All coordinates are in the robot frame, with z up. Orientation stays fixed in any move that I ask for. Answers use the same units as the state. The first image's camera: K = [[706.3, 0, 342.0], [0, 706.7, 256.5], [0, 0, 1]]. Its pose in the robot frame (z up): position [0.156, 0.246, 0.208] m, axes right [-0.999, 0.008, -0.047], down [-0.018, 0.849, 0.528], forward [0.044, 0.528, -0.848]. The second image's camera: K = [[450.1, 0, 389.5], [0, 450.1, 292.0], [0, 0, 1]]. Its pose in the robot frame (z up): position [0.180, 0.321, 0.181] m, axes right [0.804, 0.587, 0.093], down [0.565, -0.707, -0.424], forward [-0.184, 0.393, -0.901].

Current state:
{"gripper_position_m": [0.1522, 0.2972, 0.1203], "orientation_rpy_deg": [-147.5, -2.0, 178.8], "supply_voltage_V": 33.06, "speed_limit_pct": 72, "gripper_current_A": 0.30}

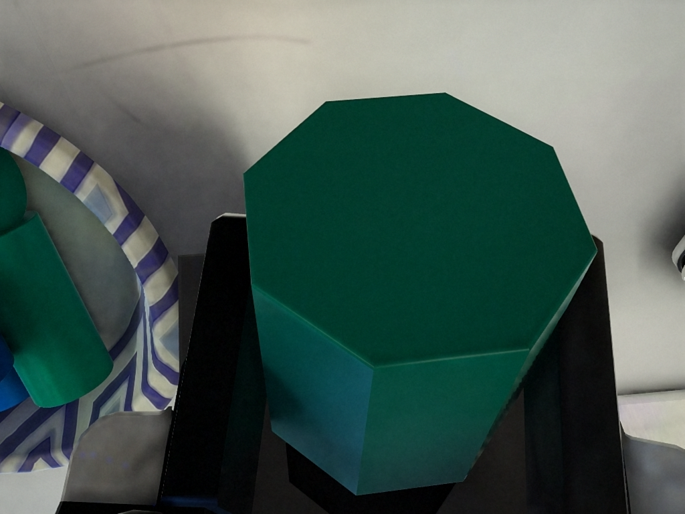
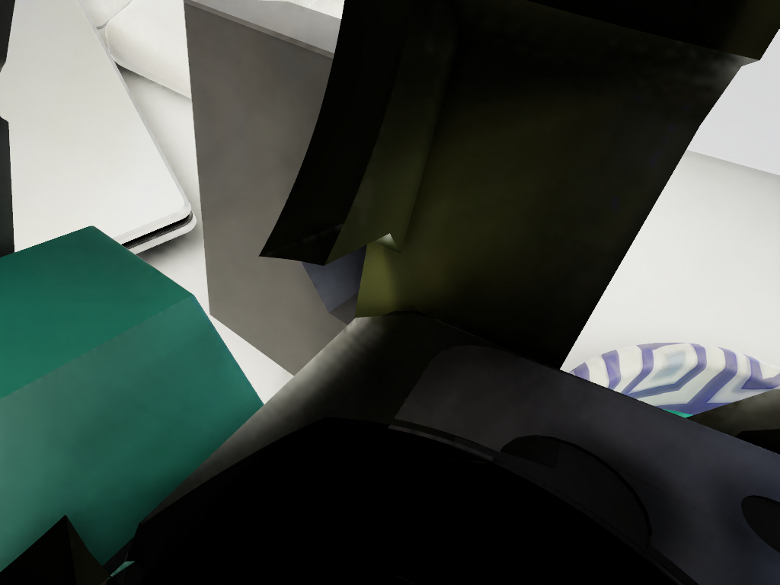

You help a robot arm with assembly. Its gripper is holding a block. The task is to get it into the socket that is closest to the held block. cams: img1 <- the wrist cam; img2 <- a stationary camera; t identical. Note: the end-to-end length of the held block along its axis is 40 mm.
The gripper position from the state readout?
[0.1522, 0.2972, 0.1203]
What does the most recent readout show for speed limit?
72%
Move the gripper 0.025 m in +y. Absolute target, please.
[0.1522, 0.3222, 0.1203]
